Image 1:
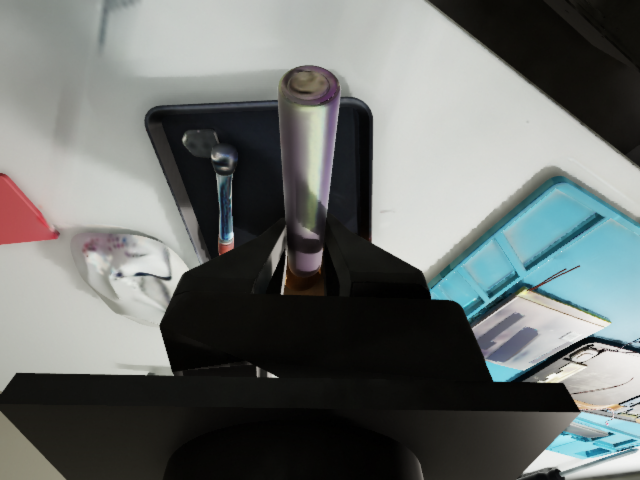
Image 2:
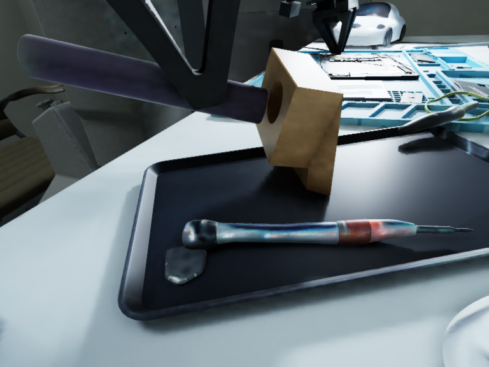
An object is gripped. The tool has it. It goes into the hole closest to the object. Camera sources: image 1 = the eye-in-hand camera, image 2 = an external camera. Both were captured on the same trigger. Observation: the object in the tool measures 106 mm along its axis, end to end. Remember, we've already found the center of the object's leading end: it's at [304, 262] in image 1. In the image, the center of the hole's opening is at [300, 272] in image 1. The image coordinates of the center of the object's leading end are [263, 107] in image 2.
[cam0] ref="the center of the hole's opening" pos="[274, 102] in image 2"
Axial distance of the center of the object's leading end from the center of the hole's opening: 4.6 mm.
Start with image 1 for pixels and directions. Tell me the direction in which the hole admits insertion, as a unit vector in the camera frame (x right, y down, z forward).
[0.07, 0.54, 0.84]
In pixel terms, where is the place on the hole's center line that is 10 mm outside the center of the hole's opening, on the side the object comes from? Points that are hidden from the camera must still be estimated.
[298, 263]
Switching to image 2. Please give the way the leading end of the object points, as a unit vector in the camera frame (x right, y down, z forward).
[0.97, 0.15, 0.18]
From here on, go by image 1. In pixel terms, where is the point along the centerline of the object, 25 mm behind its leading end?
[304, 238]
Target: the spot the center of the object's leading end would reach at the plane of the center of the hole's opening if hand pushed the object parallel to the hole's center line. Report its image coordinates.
[305, 266]
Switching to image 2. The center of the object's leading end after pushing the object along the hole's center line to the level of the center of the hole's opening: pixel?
[271, 108]
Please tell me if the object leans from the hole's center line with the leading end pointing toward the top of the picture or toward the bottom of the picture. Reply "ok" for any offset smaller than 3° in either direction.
Down
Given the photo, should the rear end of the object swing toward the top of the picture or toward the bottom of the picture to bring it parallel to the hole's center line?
Down
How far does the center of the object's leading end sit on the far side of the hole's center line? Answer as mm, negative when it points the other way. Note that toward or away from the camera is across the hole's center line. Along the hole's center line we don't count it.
2.9
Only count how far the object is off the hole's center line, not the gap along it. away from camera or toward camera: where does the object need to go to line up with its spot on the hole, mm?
toward camera, 2.9 mm
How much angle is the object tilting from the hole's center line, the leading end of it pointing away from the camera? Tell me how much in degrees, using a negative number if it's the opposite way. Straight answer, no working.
-6
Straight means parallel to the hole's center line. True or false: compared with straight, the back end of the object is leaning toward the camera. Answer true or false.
false
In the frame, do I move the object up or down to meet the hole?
up
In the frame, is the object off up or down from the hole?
down
